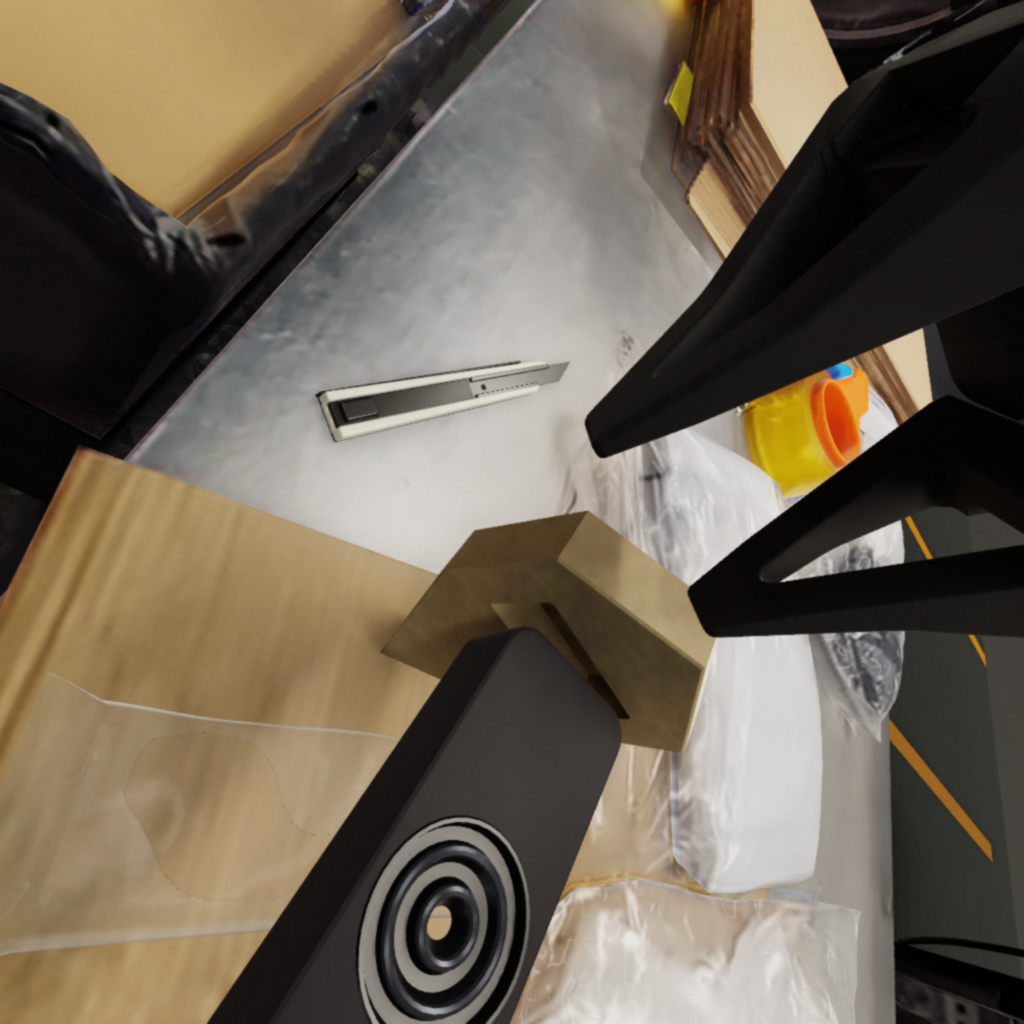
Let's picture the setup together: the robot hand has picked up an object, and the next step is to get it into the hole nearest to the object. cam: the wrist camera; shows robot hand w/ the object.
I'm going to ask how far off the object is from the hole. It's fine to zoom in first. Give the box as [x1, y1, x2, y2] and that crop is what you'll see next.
[230, 394, 860, 1024]
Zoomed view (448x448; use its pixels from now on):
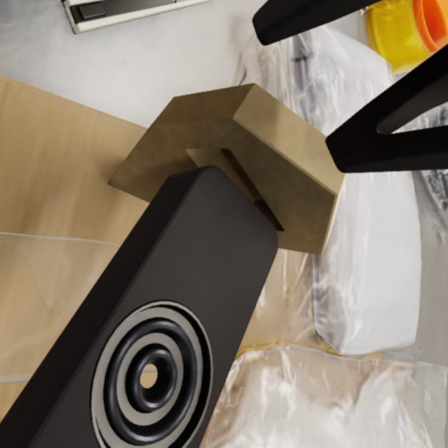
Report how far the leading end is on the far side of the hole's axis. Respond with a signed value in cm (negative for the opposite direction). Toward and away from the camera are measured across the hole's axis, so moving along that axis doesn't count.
-0.2
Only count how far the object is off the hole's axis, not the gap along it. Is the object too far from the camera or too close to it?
Too close to the camera, by 2 mm.
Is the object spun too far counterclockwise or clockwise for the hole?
Counterclockwise
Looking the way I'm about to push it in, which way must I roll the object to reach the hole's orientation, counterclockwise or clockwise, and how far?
Clockwise, 12°.
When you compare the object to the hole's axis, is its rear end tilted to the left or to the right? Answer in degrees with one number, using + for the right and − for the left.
1
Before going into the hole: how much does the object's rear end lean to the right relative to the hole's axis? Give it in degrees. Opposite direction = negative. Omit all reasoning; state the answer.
1
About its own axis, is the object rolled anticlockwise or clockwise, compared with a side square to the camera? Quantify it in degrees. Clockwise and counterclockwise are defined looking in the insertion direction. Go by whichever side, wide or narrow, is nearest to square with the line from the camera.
Clockwise, 32°
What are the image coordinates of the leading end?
x=231, y=198
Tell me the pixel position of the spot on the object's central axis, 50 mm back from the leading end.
x=163, y=328
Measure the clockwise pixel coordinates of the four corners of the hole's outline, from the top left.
x=185, y=149, x=228, y=147, x=286, y=232, x=241, y=226
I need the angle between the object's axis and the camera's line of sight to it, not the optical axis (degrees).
61°
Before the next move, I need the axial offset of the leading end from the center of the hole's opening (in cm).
0.5 cm
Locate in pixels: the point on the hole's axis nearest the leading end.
x=230, y=201
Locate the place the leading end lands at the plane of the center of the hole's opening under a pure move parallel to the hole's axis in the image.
x=236, y=188
